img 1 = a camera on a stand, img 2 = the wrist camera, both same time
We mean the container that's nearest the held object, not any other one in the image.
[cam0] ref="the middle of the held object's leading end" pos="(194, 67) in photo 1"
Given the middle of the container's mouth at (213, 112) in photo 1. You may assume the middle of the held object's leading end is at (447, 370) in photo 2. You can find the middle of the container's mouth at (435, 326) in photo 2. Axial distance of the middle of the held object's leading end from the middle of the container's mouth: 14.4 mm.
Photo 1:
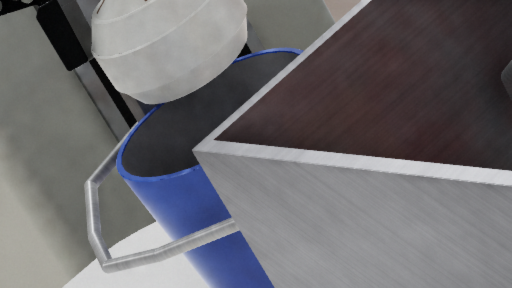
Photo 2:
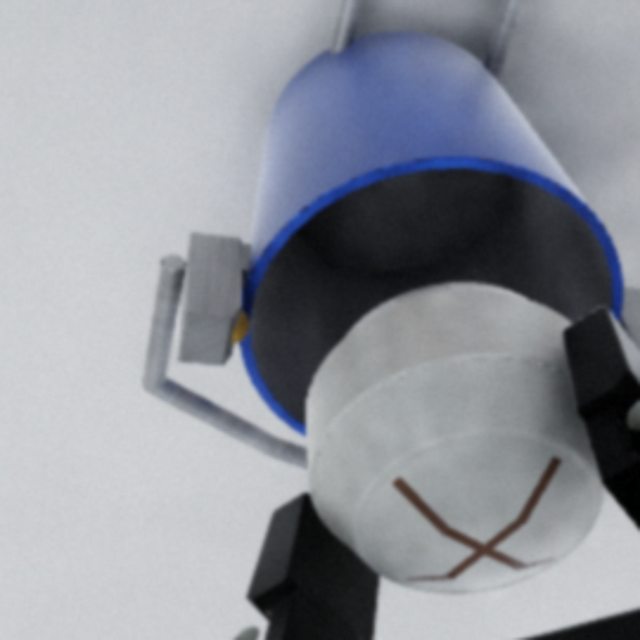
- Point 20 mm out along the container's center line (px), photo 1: (180, 56)
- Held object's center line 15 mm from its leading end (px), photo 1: (167, 26)
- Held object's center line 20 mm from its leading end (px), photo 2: (467, 468)
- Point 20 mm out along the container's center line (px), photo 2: (455, 407)
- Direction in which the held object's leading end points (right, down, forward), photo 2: [-0.12, -0.59, 0.80]
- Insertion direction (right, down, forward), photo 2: [-0.14, -0.56, 0.82]
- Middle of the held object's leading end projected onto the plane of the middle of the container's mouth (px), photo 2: (433, 313)
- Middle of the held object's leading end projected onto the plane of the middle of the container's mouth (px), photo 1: (217, 106)
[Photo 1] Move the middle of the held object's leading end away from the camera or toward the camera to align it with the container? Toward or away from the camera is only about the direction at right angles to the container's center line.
Toward
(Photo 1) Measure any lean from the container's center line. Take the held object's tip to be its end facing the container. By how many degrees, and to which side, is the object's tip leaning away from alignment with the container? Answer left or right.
2 degrees, right
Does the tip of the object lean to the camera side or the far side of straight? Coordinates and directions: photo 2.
It leans to the camera side, by 2°.
